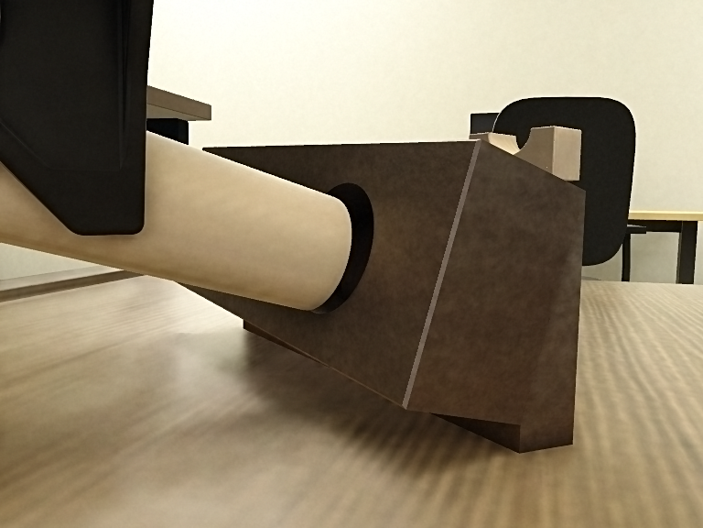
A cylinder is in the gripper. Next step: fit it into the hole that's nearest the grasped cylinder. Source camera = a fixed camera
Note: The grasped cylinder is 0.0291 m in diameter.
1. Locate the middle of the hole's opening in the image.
[331, 247]
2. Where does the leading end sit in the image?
[316, 253]
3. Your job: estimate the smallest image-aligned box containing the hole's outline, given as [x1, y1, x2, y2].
[295, 182, 373, 313]
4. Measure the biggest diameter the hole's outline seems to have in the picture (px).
135 px
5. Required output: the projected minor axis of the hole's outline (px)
71 px
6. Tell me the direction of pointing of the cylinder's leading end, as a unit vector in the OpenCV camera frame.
[0.79, 0.23, 0.56]
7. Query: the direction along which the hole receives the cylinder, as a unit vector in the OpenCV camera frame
[0.80, 0.23, 0.56]
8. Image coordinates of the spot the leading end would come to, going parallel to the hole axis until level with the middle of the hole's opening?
[319, 253]
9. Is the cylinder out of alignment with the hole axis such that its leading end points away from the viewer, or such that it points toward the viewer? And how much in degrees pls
away, 0.4°
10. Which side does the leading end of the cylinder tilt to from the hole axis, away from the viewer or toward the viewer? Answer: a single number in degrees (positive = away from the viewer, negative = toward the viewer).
+0.4
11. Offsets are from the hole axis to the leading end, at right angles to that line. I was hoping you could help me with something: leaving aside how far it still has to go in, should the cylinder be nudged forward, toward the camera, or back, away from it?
forward
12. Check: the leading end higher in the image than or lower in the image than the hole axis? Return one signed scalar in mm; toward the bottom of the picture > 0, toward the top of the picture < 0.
+2
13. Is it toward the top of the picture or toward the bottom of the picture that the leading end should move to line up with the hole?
up
